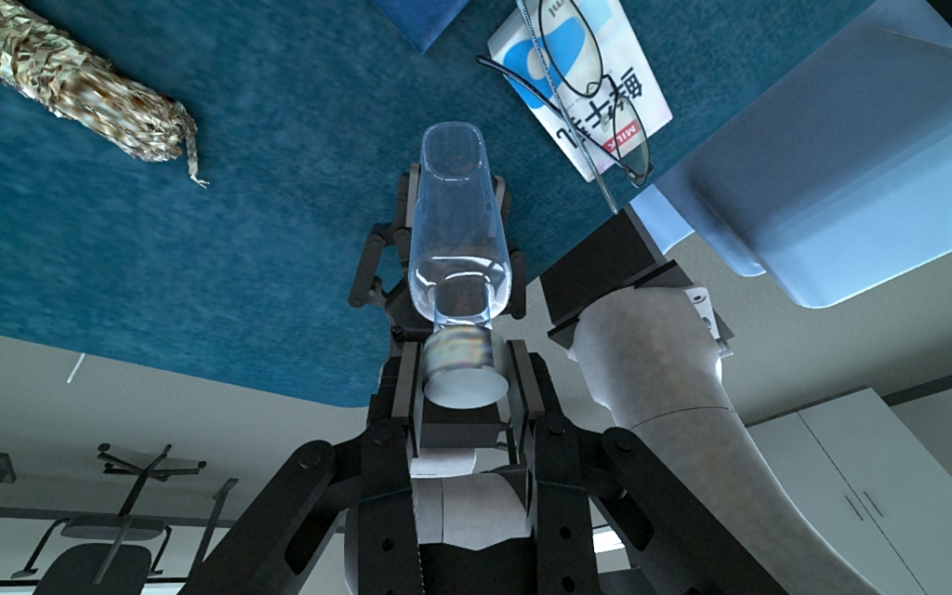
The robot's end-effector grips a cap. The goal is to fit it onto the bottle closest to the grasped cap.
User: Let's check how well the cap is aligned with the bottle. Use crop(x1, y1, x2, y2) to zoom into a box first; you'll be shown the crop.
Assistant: crop(420, 290, 570, 440)
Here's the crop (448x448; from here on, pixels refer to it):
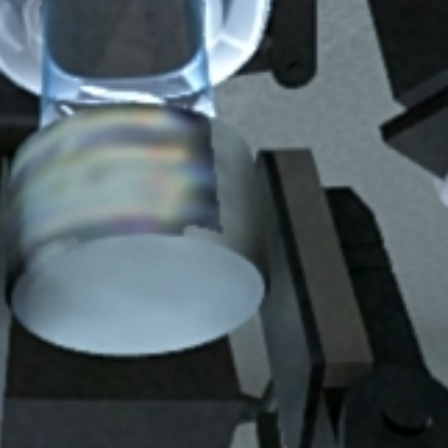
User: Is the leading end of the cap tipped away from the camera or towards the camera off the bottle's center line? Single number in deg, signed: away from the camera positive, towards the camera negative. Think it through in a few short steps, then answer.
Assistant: If it were straight, the cap would be seen about 56° from end-on
It's seen about 57° from end-on
Its tail end leans 57 - 56 = 1° away from the camera, so its leading end points towards the camera
Answer: -1
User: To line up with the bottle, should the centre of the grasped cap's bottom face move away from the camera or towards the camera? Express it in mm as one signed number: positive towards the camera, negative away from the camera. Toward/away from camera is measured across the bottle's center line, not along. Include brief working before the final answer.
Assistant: Leading end at (133, 177), bottle at (129, 140)
Gap along the axis ≈ 8.3 mm
Pushed straight on, it lands at (130, 128)
Its miss has a component of 12.0 px towards the camera
Scale that way ≈ 4.11 px/mm
Offset = 12.0 / 4.11 = 2.9 mm
Answer: -2.9
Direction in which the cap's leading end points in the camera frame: [-0.07, -0.75, 0.65]
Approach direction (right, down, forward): [-0.07, -0.74, 0.67]
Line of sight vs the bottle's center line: 54 deg
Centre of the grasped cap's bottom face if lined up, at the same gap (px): (131, 189)
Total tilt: 1 deg
